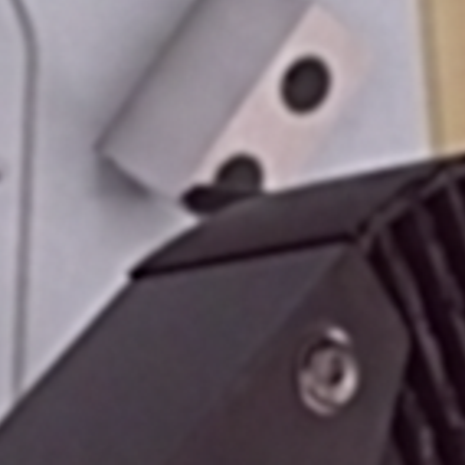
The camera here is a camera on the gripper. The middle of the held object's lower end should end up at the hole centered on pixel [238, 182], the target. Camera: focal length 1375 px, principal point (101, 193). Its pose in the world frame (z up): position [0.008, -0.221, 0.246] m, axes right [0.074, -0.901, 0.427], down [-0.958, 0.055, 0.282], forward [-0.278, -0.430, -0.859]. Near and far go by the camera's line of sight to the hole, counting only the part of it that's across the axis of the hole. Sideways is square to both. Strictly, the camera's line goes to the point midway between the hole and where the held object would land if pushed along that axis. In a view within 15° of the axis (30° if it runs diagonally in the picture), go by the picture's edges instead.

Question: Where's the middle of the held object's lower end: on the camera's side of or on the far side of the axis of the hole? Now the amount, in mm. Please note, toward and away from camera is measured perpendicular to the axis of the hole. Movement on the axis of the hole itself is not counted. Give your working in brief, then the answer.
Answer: Leading end at (192, 197), hole at (238, 182)
Gap along the axis ≈ 0.7 mm
Pushed straight in, it lands at (190, 196)
Its miss has a component of 34.6 px towards the camera
Scale that way ≈ 4.47 px/mm
Offset = 34.6 / 4.47 = 7.7 mm
Answer: 7.7 mm to the camera's side
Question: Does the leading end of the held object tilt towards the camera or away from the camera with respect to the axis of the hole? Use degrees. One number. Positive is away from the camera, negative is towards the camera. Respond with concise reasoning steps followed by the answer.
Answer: If it were straight, the held object would be seen about 34° from end-on
It's seen about 24° from end-on
Its rear end leans 34 - 24 = 10° towards the camera, so its leading end points away from the camera
Answer: 10
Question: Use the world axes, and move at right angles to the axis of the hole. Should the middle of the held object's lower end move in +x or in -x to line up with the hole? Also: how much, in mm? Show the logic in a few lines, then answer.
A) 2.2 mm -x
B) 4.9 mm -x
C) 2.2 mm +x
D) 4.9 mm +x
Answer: Move down in the image ≈ -6.6 mm, along [-0.88, 0.47, 0.00]
Move away from the camera ≈ 7.7 mm, along [-0.47, -0.88, 0.00]
x: -6.6 × -0.88 + 7.7 × -0.47 = 2.2 mm
Answer: C
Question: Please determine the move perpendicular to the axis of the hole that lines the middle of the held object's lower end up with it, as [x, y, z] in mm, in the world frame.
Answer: [2.2, -9.9, 0.0]
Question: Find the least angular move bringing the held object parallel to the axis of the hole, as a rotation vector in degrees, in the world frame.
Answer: [6, -13, 0]
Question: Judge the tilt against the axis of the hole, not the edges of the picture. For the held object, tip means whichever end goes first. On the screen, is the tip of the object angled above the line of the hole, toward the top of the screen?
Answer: No
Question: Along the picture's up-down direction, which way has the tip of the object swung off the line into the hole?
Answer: Downward
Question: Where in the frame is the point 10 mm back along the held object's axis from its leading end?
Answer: (215, 201)
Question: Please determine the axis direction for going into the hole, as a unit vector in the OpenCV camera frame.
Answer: [-0.43, -0.28, 0.86]
